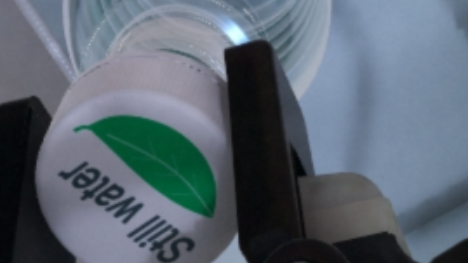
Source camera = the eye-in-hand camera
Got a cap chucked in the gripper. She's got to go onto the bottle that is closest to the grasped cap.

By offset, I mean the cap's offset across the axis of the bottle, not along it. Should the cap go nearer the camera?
Yes
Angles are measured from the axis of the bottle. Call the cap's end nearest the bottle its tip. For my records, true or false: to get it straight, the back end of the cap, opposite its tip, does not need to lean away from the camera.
True
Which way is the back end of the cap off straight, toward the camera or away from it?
Away from the camera, by 5°.
